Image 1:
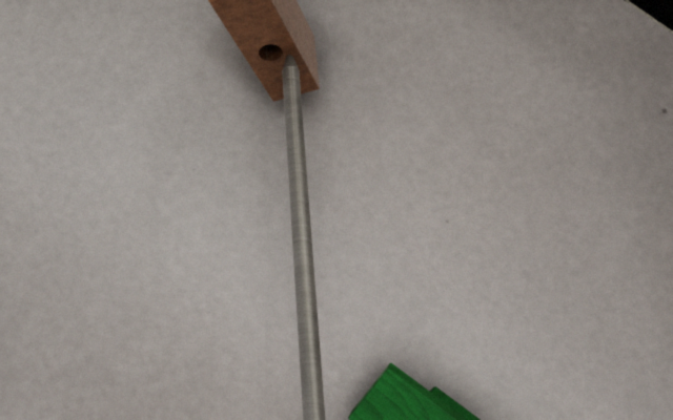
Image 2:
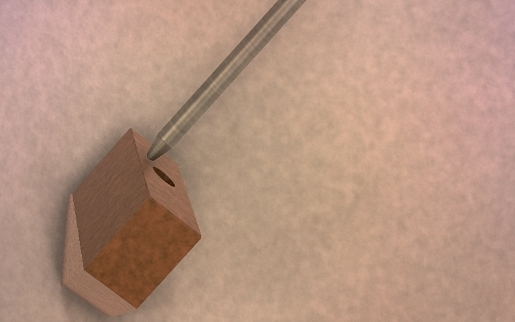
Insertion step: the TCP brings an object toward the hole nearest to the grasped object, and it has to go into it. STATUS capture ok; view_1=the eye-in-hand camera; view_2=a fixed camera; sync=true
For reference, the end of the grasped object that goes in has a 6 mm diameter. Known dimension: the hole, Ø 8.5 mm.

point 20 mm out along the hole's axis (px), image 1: (273,97)
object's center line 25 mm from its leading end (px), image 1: (293,111)
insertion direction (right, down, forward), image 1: [-0.09, -0.86, 0.50]
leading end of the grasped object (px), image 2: (149,158)
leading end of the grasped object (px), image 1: (289,56)
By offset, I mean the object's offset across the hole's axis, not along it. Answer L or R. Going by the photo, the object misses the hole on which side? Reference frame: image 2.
L
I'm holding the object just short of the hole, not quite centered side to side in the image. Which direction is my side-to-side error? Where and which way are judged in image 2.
Leftward.
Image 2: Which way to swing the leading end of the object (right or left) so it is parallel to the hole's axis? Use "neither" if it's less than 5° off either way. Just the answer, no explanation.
neither
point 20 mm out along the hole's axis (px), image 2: (209,125)
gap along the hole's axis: 0.9 mm
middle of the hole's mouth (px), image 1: (270,52)
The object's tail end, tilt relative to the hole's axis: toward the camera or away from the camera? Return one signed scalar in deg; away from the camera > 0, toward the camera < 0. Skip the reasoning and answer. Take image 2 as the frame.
-1
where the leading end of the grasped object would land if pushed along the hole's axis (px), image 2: (147,160)
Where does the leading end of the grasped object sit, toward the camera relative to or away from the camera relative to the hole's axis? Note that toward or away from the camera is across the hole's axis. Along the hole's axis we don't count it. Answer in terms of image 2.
away
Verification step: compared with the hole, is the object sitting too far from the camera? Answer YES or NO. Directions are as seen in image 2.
YES
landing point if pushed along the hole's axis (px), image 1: (289,54)
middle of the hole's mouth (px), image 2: (163,176)
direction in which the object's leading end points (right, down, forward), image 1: [-0.08, -0.85, 0.52]
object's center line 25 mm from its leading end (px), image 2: (207,94)
